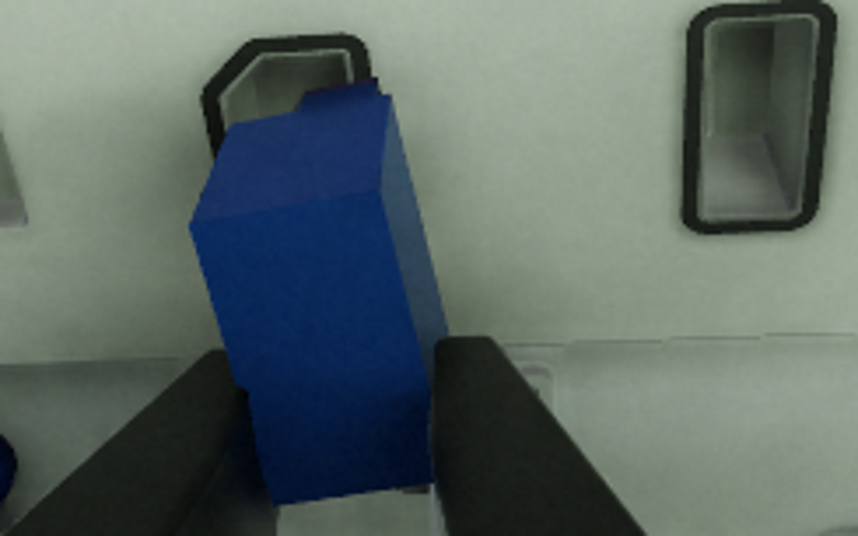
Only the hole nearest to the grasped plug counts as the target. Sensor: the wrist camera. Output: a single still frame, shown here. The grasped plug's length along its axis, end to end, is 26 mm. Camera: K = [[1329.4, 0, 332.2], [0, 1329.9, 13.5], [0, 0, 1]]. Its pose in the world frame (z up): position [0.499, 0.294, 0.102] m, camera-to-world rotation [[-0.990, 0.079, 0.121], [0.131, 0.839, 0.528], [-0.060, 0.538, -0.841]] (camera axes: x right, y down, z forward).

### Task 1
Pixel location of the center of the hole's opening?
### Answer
[299, 152]
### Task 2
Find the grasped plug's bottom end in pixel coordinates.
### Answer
[352, 179]
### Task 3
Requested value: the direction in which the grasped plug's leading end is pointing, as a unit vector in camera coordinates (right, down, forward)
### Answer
[0.08, -0.30, 0.95]
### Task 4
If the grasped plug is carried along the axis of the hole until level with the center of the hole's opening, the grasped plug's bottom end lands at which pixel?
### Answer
[354, 159]
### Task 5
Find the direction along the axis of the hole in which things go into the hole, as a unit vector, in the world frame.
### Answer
[0.00, 0.00, -1.00]
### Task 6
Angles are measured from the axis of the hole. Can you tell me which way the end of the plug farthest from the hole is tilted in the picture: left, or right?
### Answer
Left
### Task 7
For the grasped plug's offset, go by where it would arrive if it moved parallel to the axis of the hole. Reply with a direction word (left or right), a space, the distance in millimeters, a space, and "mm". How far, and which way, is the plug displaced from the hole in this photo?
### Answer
right 4.6 mm
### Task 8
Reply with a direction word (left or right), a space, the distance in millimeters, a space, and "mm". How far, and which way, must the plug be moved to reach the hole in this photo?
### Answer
left 4.6 mm
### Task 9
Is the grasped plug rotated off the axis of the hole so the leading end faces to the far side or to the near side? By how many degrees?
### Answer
15° to the far side
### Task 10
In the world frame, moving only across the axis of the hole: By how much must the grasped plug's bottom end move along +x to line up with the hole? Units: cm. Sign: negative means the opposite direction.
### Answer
0.45
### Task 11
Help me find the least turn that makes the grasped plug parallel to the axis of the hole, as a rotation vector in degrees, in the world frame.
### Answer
[-15, 0, 0]
